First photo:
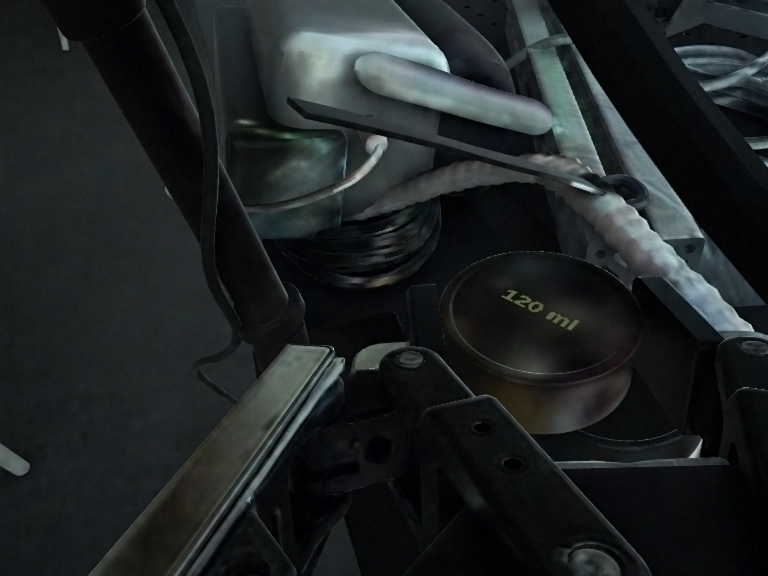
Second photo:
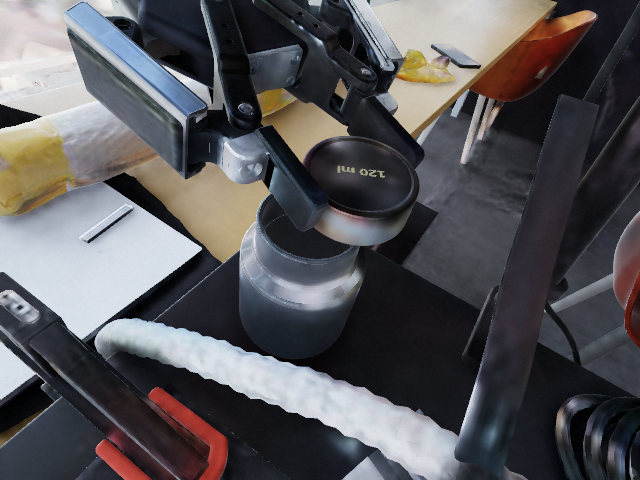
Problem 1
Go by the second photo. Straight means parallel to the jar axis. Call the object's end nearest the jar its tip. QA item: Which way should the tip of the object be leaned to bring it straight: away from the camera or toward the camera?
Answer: The tip should be leaned 4° toward the camera.
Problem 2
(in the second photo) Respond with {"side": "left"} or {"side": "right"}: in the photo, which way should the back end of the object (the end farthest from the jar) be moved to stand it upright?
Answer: {"side": "right"}
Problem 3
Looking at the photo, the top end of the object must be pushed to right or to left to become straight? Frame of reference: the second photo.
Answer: right
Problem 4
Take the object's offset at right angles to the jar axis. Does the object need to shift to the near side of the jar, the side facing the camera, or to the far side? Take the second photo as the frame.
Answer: near
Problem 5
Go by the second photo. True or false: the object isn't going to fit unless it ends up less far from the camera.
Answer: True
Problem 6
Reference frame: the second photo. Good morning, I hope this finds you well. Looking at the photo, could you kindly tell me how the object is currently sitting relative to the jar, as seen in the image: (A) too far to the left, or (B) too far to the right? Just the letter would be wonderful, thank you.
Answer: B
